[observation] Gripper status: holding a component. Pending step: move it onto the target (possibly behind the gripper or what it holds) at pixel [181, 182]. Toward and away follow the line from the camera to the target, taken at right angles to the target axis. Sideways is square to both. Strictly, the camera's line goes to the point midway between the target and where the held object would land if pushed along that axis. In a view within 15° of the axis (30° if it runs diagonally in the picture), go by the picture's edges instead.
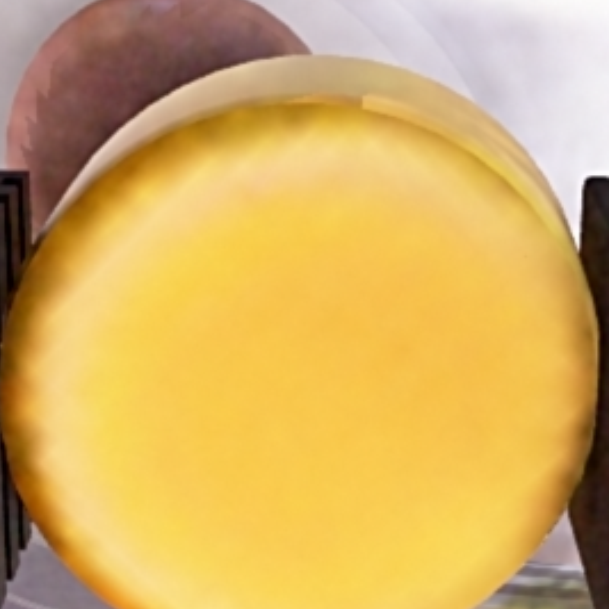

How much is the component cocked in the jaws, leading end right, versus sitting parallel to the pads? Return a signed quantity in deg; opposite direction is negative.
-1

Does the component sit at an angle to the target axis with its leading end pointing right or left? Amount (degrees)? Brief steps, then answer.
Leading end at (303,322)
10 mm back along its center line: (302,379)
If it were straight, that would be at (330,378)
The difference has a component of 25.6 px left
At about 18.66 px/mm, that's 25.6 / 18.66 = 1.4 mm
Its tail end leans asin(1.4 / 10) = 8° that way, so its leading end points right
Final answer: right, 8°

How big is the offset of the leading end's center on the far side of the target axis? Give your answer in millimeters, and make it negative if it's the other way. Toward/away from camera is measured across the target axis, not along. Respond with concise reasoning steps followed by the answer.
Leading end at (303,322), target at (181,182)
Gap along the axis ≈ 23.0 mm
Pushed straight on, it lands at (257,221)
Its miss has a component of 64.4 px farther from the camera
Scale that way ≈ 14.08 px/mm
Offset = 64.4 / 14.08 = 4.6 mm
Final answer: 4.6
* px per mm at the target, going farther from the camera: 14.3
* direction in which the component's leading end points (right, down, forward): [0.01, -0.34, 0.94]
